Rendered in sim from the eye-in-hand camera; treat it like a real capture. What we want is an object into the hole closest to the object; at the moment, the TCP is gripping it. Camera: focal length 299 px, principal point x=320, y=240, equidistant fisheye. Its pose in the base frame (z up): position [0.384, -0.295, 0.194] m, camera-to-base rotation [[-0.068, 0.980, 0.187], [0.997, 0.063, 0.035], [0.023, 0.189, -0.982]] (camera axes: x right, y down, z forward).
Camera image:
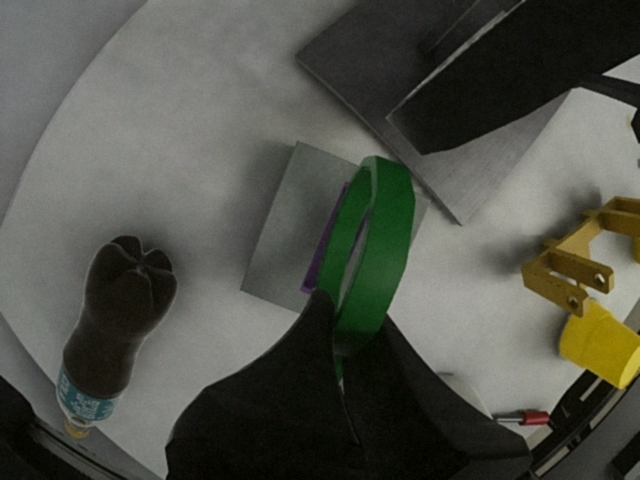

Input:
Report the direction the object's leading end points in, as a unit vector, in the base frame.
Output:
[-0.05, -0.02, -1.00]
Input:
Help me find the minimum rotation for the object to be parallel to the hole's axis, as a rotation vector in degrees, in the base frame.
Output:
[1, -3, 0]
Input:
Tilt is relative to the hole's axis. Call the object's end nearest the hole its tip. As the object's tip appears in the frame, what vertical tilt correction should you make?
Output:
Tip tilted down
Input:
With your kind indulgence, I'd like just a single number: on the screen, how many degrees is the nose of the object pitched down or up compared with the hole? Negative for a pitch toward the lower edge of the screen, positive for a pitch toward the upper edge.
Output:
+2.8°
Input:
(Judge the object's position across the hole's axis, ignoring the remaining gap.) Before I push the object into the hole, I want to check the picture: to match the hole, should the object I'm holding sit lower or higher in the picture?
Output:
lower
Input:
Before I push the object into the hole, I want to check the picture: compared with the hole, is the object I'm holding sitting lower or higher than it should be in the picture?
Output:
higher
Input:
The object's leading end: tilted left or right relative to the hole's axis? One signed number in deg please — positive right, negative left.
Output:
-0.8
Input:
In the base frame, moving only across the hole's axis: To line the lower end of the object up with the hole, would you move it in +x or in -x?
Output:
+x
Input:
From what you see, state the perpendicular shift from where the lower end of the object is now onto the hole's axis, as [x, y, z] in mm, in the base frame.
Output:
[8.2, -0.2, 0.0]
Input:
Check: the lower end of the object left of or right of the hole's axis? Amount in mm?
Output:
Right, 0.7 mm
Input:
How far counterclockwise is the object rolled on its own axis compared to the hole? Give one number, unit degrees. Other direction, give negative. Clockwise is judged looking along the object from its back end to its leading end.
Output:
4.9
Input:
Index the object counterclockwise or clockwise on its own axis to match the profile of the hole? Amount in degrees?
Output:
Clockwise, 4.9 degrees
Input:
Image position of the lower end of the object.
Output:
x=342, y=233
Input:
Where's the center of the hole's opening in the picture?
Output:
x=338, y=243
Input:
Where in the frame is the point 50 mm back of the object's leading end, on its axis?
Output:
x=358, y=266
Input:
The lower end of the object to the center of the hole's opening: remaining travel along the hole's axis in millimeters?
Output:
Unclear from nearly end-on: probably 11 to 28 mm. A look from the side would help.
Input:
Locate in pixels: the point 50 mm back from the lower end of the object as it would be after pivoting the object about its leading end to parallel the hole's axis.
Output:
x=356, y=259
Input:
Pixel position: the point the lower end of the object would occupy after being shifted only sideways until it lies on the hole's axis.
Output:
x=340, y=249
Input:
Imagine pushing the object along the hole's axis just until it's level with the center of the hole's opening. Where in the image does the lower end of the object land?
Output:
x=339, y=229
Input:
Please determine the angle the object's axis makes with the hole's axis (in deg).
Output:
2.9 degrees
